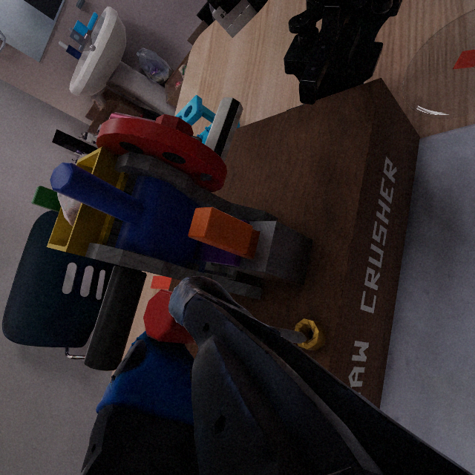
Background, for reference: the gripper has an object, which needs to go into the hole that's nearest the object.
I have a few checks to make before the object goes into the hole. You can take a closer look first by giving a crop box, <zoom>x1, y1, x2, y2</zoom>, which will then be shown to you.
<zoom>240, 300, 340, 400</zoom>
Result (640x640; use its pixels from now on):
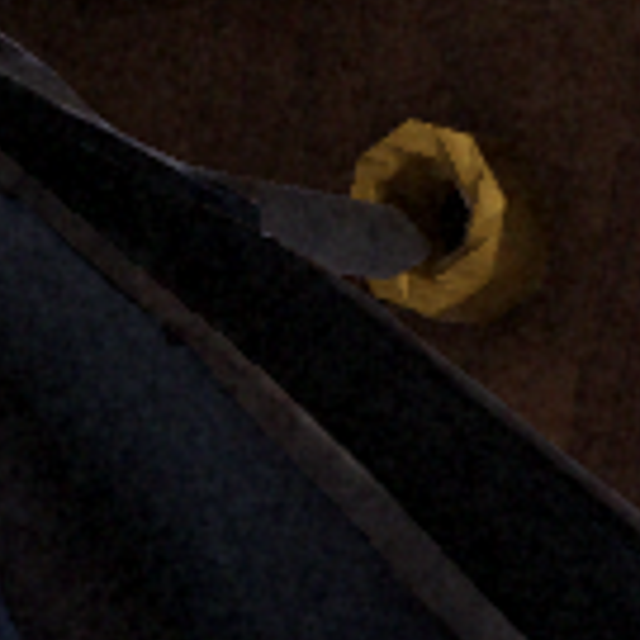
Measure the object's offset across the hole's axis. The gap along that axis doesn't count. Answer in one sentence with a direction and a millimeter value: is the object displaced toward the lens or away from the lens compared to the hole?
It is displaced 1.8 mm toward the lens.
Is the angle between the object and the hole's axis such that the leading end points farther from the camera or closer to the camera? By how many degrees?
Farther, 7°
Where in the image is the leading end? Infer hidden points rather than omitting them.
(420, 247)
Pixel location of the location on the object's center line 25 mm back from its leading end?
(274, 223)
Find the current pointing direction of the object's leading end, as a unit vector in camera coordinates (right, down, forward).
[0.61, 0.31, 0.73]
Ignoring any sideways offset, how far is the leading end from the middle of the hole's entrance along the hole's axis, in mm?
2.6 mm
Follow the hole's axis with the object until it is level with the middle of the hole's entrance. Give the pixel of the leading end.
(437, 250)
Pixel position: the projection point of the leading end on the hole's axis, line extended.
(405, 213)
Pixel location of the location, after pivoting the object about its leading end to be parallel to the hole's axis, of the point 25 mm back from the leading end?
(239, 222)
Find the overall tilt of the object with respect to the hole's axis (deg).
7°
